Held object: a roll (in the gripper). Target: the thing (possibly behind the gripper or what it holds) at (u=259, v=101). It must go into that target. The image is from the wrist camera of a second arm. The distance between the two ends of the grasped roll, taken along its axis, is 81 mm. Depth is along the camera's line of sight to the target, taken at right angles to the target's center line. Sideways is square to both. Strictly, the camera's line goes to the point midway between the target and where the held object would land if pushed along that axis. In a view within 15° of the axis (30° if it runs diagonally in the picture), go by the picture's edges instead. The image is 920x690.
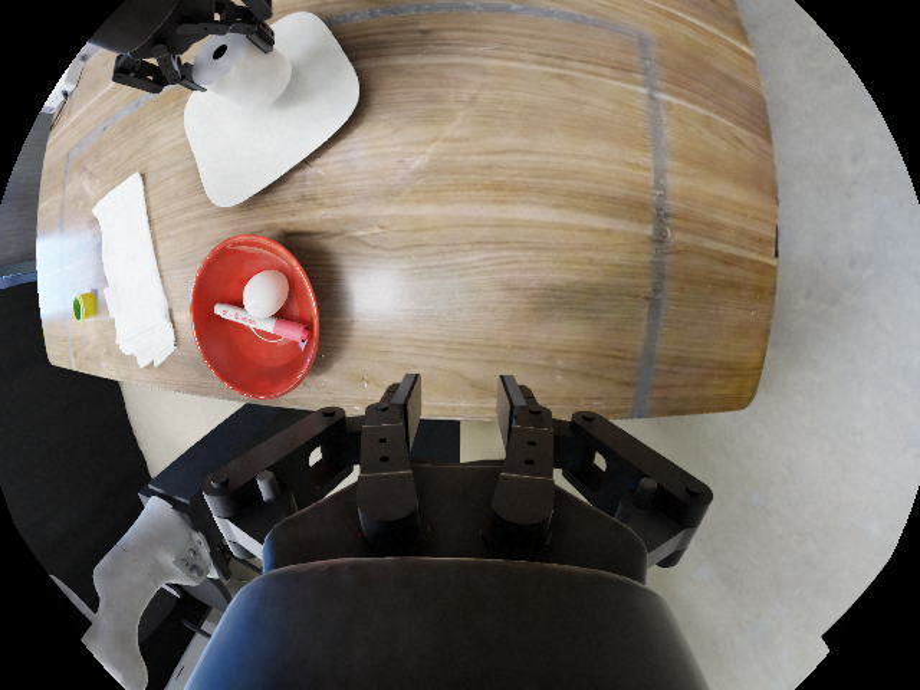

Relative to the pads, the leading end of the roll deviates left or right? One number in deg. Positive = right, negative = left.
0
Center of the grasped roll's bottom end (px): (263, 82)
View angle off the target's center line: 44 deg
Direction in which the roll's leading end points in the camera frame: [0.01, -0.29, 0.96]
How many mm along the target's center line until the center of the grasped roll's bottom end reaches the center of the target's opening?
Unclear at this size: roughly 9 to 52 mm. A closer look would settle it.
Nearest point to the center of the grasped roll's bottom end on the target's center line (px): (250, 95)
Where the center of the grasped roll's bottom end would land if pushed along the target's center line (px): (271, 88)
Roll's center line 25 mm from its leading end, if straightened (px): (251, 73)
